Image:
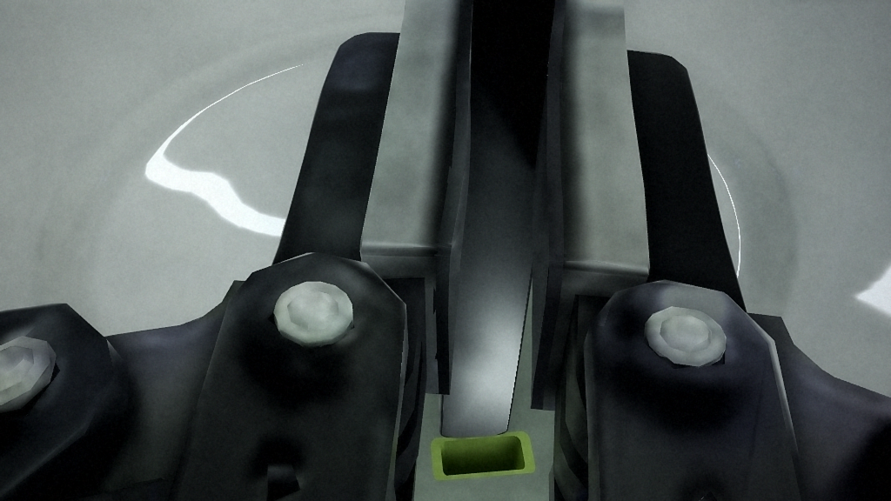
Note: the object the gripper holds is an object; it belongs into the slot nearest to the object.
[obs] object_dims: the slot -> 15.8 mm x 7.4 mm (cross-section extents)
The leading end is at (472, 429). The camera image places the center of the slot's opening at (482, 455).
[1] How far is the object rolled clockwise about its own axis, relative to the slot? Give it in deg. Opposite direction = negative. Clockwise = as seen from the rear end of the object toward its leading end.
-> 0
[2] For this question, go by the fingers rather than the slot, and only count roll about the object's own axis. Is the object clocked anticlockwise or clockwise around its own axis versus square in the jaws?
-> anticlockwise
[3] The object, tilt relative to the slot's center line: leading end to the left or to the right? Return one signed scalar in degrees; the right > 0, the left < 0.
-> -1
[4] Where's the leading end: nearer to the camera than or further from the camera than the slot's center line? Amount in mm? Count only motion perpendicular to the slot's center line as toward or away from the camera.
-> nearer, 9.5 mm
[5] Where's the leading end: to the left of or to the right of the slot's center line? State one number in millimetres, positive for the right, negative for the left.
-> -2.0
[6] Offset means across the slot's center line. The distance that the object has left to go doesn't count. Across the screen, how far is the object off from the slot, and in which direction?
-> 2.0 mm to the left
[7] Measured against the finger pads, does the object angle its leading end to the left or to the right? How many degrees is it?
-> left, 1 degree
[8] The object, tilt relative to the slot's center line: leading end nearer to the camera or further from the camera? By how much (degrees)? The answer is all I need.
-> nearer, 4 degrees
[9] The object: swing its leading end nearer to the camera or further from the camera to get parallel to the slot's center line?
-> further
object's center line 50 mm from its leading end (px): (496, 178)
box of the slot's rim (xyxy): [439, 435, 525, 475]
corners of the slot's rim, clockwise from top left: (439, 441), (519, 435), (525, 469), (443, 475)
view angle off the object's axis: 36 degrees
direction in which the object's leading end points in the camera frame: [-0.03, 0.76, 0.65]
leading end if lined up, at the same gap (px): (488, 382)
